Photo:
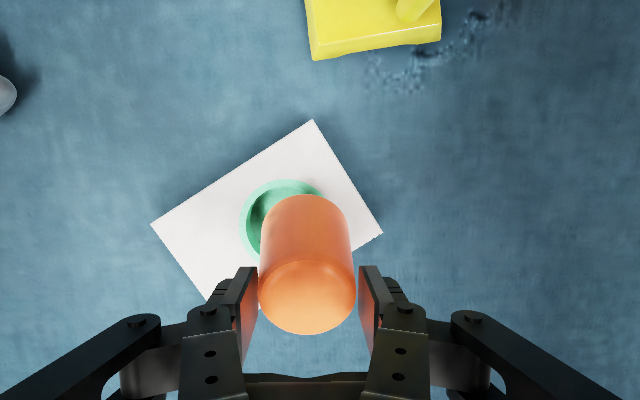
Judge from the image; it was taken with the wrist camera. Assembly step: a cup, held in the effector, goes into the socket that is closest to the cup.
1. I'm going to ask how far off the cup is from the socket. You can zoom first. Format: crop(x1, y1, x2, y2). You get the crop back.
crop(240, 180, 420, 360)
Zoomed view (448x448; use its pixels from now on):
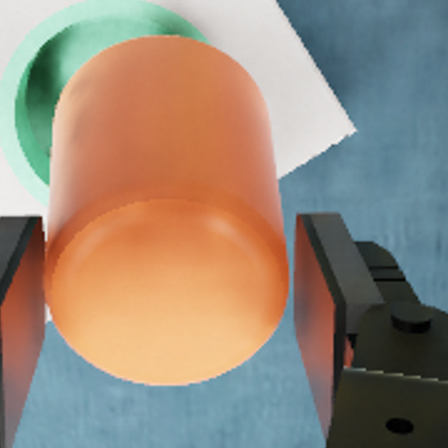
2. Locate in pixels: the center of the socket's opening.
(116, 115)
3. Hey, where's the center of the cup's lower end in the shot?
(162, 133)
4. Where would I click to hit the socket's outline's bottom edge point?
(117, 212)
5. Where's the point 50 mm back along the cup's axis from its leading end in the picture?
(159, 285)
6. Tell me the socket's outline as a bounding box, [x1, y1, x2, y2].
[15, 15, 216, 212]
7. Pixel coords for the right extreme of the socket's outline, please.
(217, 114)
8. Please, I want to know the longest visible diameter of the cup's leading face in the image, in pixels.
217 px
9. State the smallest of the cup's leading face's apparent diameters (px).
188 px
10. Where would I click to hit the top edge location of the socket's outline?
(114, 15)
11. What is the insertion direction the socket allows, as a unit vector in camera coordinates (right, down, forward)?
[-0.03, -0.16, 0.99]
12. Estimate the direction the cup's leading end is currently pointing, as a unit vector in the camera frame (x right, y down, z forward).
[-0.03, -0.41, 0.91]
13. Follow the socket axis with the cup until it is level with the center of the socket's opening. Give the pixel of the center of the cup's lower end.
(162, 114)
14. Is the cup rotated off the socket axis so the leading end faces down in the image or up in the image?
Up
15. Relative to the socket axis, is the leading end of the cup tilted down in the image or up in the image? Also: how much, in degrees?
Up, 14.9 degrees
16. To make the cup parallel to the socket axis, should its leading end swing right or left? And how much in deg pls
Left, 0.3 degrees
